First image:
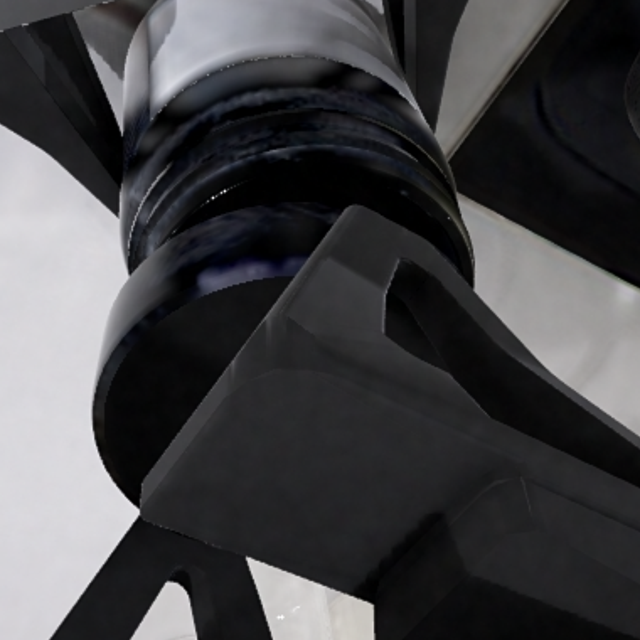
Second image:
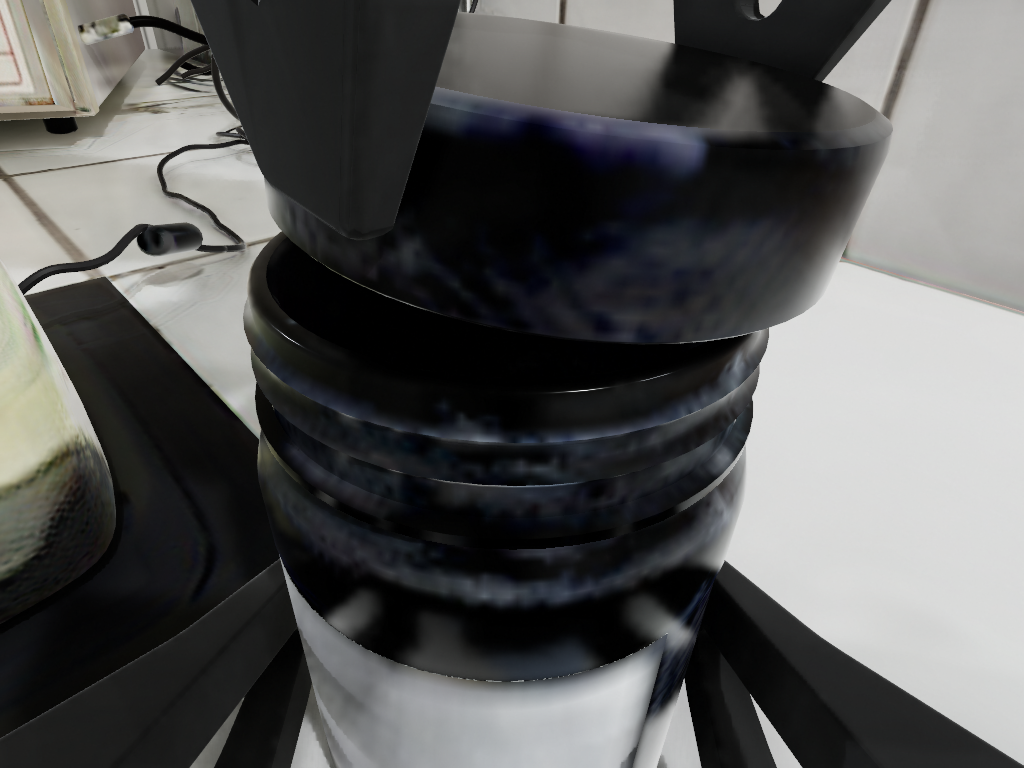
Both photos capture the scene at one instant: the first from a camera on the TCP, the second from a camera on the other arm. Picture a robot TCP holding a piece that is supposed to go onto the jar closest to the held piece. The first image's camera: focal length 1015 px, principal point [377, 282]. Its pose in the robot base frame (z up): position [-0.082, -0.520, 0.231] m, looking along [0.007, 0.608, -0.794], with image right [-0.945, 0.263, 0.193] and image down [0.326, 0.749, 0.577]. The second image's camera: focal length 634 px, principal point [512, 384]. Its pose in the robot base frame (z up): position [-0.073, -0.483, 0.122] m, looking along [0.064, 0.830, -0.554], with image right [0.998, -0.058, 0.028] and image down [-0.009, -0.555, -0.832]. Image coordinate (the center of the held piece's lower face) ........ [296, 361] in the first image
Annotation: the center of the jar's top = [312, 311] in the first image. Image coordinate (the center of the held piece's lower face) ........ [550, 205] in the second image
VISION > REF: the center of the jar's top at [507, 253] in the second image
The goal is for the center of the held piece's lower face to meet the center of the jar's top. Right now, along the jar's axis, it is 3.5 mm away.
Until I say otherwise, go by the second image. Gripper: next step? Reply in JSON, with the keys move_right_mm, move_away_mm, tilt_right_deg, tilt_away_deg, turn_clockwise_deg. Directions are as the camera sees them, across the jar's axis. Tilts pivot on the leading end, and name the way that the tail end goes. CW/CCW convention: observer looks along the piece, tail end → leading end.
{"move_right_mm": -4.9, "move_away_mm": -7.0, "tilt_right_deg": -6, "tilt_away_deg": 1, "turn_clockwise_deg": 0}
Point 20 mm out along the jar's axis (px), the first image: [331, 388]
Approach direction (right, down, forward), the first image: [-0.19, -0.58, 0.79]
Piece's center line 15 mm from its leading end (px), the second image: [572, 71]
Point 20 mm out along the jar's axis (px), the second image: [512, 61]
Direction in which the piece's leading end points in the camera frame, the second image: [-0.12, 0.81, 0.57]
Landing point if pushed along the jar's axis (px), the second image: [549, 233]
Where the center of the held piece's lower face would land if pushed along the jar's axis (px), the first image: [294, 348]
